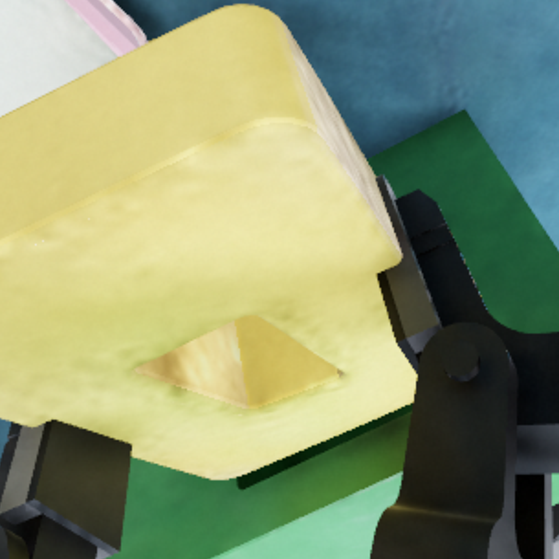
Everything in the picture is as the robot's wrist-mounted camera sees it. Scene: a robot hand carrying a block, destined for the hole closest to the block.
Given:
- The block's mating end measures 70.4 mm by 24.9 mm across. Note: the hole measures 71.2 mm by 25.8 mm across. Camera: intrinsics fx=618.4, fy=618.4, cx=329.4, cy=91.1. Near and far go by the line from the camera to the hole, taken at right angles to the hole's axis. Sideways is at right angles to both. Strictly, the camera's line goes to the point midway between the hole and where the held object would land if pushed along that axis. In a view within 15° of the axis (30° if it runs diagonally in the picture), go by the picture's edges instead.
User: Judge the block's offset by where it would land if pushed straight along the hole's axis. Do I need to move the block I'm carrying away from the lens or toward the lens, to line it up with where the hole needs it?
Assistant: I need to move it away from the lens.

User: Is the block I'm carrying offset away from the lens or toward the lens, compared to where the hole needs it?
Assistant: It's offset toward the lens.

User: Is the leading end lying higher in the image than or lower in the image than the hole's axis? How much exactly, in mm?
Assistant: 0.0 mm

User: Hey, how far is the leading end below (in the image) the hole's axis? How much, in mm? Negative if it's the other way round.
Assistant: 0.0

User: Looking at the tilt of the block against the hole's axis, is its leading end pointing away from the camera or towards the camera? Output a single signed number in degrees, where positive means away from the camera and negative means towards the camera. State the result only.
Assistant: 10

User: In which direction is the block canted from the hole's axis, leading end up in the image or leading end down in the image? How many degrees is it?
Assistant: up, 4°

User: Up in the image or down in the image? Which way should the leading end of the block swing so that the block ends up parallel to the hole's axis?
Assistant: down
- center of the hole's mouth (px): (347, 388)
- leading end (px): (339, 379)
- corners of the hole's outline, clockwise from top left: (231, 398), (449, 292), (485, 376), (237, 492)
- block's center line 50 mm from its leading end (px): (248, 315)
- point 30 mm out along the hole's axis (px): (295, 336)
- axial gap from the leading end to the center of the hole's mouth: 10.1 mm
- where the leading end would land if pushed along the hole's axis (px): (355, 395)
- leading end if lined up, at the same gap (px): (331, 372)
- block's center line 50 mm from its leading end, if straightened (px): (237, 278)
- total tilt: 11°
